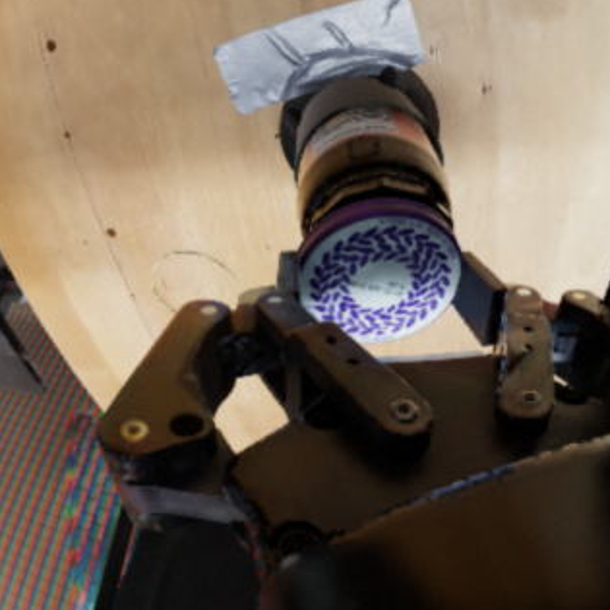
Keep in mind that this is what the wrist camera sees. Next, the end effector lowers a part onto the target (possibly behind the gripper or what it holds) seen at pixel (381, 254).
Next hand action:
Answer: Tilt the part's tail end 4° left, pivoting on its leading end. Shift the part 2.5 mm right and 5.9 mm closer to the camera. Then guide it straight on.

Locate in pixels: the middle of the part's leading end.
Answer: (377, 271)

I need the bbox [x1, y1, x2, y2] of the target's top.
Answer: [305, 185, 456, 309]

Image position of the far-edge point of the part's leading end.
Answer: (385, 328)

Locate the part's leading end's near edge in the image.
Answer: (366, 199)

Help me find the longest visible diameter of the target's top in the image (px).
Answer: 152

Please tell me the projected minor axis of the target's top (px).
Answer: 120

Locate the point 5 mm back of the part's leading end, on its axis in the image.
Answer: (379, 279)

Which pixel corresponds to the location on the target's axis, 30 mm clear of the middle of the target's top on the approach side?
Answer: (389, 308)

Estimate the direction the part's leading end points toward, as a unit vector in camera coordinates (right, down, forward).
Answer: [-0.02, -0.49, 0.87]

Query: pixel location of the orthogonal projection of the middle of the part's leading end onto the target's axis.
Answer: (382, 259)

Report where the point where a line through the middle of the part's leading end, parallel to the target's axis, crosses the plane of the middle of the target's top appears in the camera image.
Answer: (377, 266)
